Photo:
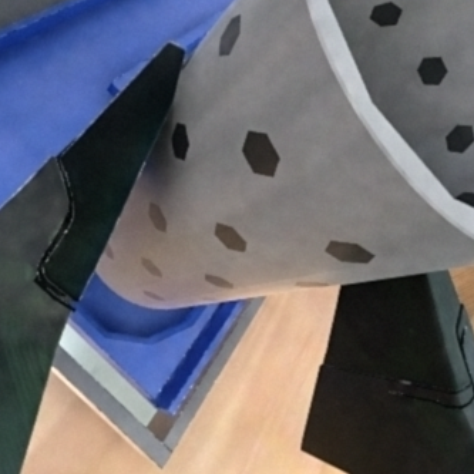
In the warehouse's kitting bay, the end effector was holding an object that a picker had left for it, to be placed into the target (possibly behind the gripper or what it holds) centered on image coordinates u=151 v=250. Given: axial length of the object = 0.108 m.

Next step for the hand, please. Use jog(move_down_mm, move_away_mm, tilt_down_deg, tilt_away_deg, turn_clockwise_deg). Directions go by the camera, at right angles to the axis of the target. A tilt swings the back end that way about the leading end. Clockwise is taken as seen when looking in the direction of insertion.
jog(7.8, 1.0, 1, -1, 0)
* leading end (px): [168, 218]
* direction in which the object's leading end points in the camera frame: [-0.54, 0.38, 0.75]
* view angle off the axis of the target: 21°
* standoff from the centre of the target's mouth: 29.7 mm
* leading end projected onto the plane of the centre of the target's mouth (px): [141, 233]
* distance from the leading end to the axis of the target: 7.8 mm
